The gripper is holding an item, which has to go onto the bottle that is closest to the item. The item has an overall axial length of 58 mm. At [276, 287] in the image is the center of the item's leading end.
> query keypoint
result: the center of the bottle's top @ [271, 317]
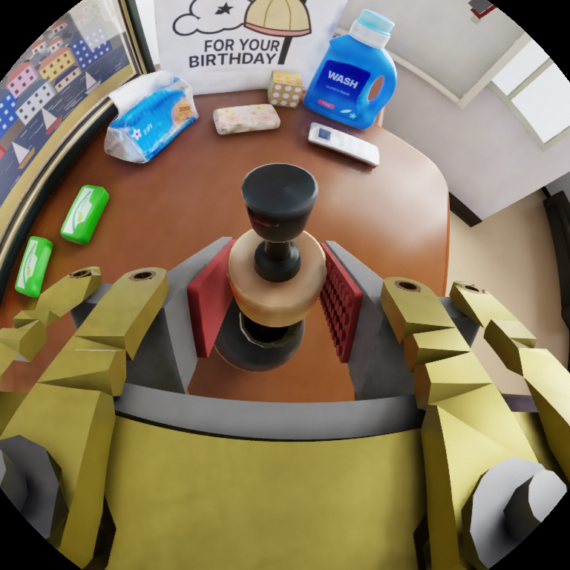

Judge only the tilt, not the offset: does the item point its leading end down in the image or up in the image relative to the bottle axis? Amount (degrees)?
down, 14°
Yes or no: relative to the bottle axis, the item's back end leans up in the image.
yes
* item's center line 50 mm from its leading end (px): [279, 205]
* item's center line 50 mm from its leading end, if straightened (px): [313, 246]
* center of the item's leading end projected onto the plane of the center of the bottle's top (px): [270, 294]
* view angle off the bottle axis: 11°
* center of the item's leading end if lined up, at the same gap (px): [278, 313]
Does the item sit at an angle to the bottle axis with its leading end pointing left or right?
right
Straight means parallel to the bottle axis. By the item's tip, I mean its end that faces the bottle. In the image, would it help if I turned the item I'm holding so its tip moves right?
No
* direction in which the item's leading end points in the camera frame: [-0.05, 0.44, 0.90]
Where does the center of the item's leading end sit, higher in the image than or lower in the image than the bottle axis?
higher
